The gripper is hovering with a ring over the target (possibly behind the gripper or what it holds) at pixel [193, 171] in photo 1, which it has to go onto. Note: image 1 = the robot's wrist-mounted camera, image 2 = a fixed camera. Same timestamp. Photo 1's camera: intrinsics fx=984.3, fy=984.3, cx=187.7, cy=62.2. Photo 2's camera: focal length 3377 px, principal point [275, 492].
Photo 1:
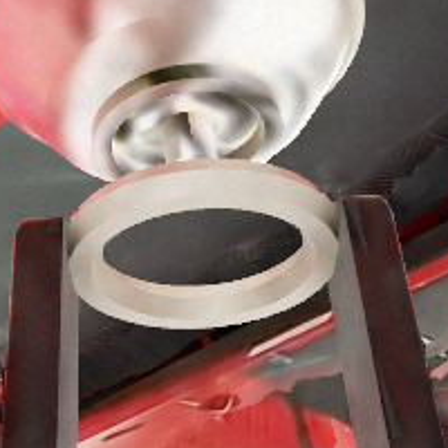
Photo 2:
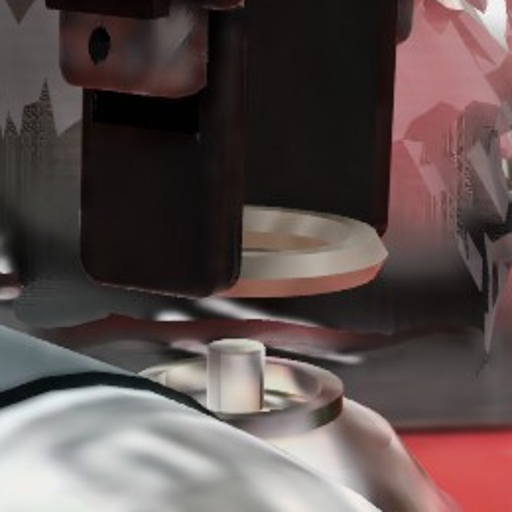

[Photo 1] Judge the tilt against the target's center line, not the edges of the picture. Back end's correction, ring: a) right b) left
a
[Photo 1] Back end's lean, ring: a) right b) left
b
